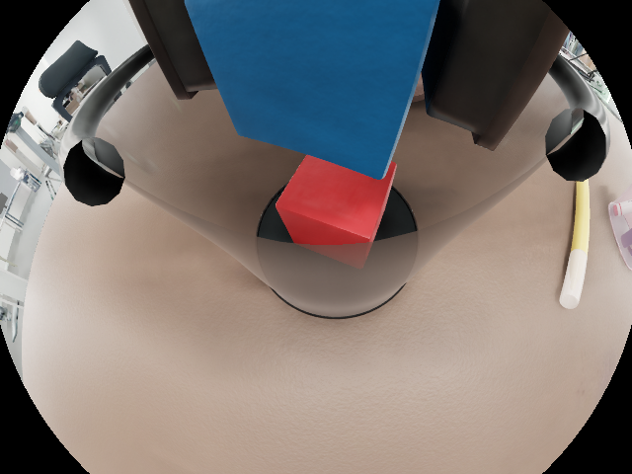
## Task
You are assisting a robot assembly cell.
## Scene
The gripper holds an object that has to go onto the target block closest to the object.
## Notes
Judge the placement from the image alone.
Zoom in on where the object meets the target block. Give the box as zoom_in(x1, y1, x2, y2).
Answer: zoom_in(150, 0, 510, 360)
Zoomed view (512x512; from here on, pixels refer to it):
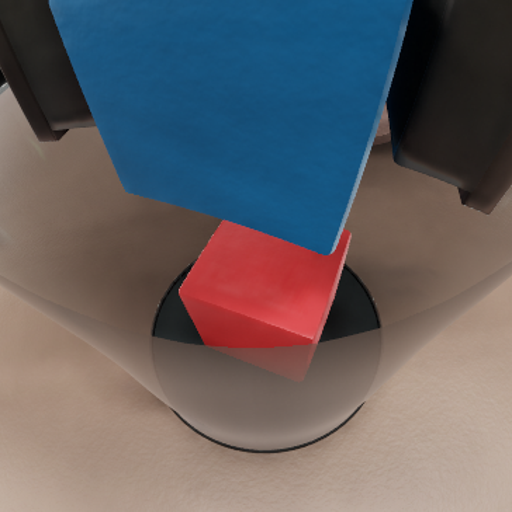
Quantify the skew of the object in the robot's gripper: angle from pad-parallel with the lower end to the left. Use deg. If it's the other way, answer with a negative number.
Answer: -0.2
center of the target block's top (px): [269, 256]
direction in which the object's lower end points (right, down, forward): [0.04, 0.34, 0.94]
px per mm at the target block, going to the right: 4.0
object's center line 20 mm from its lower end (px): [262, 49]
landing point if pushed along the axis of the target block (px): [267, 258]
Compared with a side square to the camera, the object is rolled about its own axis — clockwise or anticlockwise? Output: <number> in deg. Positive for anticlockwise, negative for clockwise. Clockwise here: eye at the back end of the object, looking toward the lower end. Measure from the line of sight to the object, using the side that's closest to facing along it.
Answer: -21.9
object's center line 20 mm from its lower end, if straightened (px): [251, 46]
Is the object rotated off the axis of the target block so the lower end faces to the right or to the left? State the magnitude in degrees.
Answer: left, 3.9 degrees
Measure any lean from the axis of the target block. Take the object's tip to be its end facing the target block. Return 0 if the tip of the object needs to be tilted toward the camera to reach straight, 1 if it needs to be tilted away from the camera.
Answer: 0
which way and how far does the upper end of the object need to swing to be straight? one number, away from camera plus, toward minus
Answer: +4.2°
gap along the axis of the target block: 30.6 mm
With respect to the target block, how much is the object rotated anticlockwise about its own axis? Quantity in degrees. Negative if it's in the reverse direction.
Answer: -0.9
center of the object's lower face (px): [261, 154]
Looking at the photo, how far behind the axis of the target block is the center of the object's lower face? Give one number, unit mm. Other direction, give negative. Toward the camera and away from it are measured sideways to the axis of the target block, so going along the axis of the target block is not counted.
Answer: -0.6
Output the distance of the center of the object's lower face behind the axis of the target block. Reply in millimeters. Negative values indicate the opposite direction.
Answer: -0.6
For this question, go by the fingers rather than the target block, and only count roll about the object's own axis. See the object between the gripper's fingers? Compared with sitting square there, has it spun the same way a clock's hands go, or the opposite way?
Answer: It has spun the same way as a clock's hands, by 9.9°.
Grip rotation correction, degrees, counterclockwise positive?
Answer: +9.9°
